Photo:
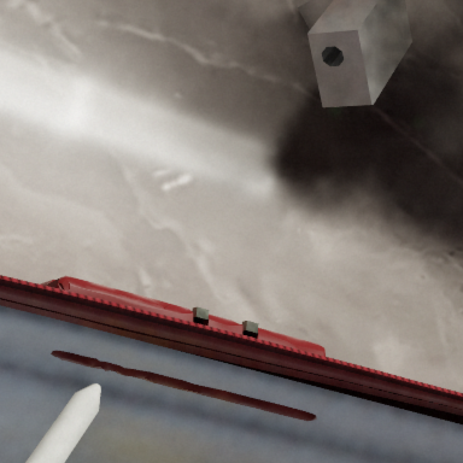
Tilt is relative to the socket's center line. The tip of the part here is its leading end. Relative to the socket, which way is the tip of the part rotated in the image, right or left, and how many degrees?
Left, 5 degrees
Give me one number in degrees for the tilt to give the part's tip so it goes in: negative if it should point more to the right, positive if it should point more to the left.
-5°
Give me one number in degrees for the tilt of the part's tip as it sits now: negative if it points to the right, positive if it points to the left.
+5°
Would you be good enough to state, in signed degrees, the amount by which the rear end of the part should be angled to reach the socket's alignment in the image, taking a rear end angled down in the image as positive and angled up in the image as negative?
+10°
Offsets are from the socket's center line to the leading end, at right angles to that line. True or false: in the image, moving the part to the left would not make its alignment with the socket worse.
True
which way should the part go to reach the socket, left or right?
left
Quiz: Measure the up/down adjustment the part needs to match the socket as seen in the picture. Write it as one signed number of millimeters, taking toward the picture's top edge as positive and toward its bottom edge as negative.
-5.7 mm
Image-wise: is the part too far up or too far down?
Too far up
